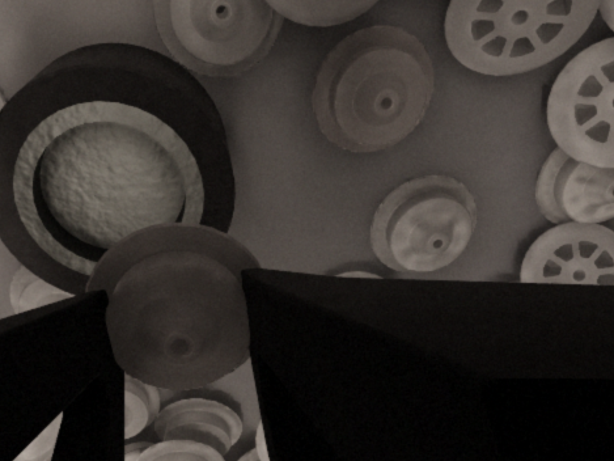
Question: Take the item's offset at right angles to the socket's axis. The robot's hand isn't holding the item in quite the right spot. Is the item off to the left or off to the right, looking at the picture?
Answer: It's off to the right.
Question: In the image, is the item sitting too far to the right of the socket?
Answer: Yes
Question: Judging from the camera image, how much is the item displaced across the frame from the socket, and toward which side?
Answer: 14.8 mm toward the right
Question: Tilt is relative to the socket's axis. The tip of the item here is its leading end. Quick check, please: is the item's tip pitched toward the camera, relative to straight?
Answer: No
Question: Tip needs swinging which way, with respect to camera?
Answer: Toward the camera.
